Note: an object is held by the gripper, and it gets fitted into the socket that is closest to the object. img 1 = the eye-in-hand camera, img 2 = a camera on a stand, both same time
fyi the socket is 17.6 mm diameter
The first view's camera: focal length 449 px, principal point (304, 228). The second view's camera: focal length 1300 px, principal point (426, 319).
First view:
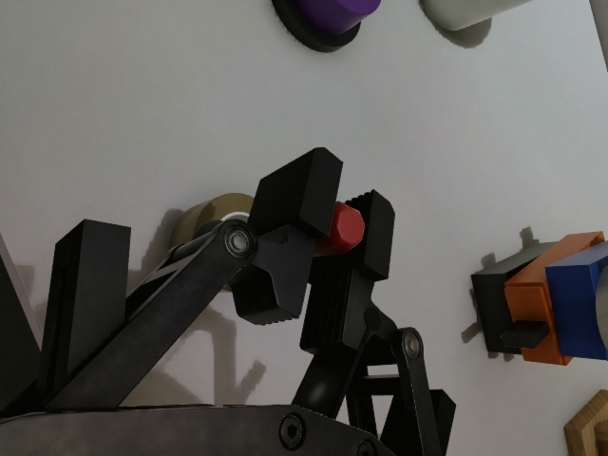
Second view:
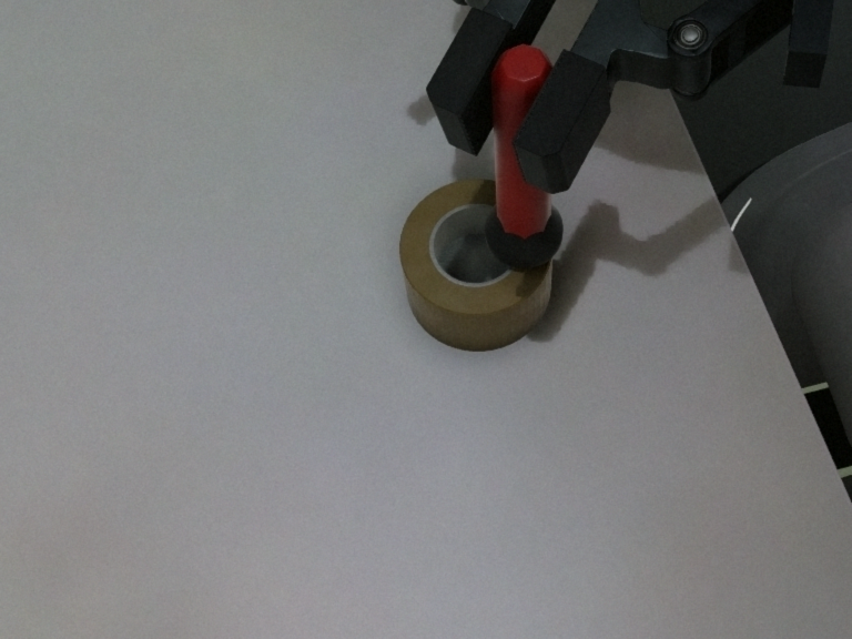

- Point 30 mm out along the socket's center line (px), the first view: (296, 231)
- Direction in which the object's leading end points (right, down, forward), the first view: [-0.60, 0.11, 0.79]
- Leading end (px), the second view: (524, 234)
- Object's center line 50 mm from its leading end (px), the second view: (523, 97)

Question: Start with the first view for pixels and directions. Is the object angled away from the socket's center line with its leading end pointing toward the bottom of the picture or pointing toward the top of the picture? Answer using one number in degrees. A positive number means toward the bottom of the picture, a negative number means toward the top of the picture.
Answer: -0.8
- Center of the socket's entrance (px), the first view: (241, 241)
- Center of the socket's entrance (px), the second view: (475, 244)
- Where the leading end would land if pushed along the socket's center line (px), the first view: (212, 247)
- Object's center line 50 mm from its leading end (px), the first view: (319, 230)
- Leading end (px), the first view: (215, 247)
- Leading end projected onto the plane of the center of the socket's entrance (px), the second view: (524, 237)

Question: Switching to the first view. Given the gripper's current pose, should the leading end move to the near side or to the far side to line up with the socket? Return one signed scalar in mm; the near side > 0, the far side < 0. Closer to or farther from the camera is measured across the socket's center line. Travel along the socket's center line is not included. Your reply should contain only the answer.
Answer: -10.1

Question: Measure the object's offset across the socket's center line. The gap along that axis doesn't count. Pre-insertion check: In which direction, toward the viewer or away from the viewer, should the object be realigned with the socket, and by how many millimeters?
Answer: Away from the viewer, 10.1 mm
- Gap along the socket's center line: 1.6 mm

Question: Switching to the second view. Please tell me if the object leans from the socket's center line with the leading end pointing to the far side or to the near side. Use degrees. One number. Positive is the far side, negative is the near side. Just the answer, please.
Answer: -0.8

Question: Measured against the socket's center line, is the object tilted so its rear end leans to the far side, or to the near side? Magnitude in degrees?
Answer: Far side, 0.8°
